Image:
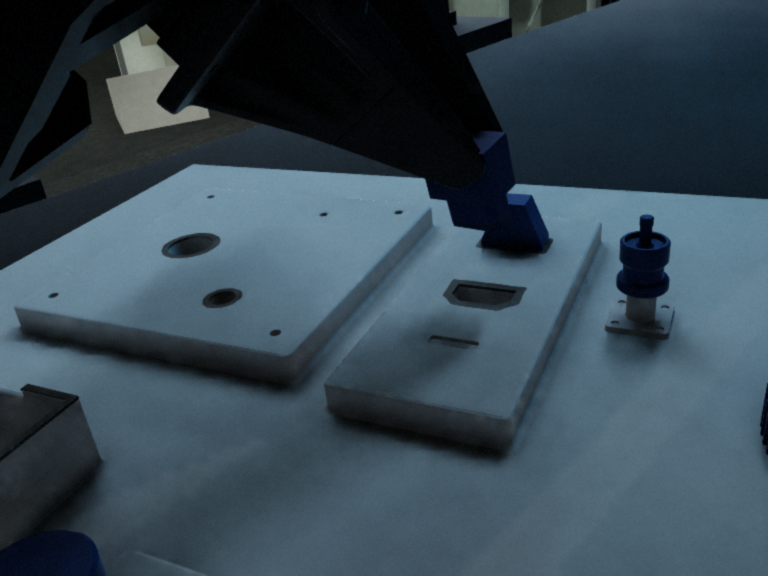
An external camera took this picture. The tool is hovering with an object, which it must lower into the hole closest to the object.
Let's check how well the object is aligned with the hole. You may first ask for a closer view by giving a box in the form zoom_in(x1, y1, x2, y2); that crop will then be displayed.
zoom_in(370, 150, 580, 360)
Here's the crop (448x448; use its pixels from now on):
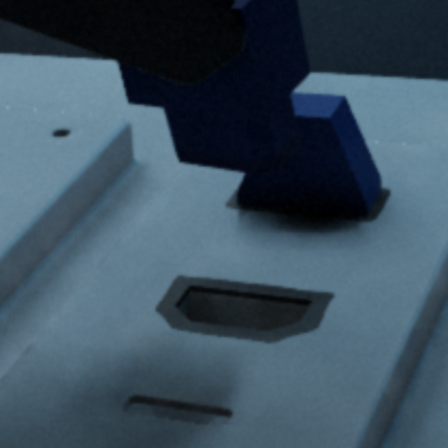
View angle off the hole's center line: 60.6°
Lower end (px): [233, 152]
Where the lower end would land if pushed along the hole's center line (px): [240, 308]
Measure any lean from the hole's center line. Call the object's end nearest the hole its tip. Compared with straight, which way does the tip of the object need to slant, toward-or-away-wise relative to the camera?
Toward the camera
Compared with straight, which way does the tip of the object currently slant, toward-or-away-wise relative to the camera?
Away from the camera
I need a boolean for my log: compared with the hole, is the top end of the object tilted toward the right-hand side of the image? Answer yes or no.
no
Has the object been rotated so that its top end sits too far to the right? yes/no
no
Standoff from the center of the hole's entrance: 24 mm
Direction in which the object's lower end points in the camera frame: [0.25, 0.79, 0.56]
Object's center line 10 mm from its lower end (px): [219, 88]
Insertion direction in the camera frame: [0.10, 0.88, 0.47]
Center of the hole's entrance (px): [240, 309]
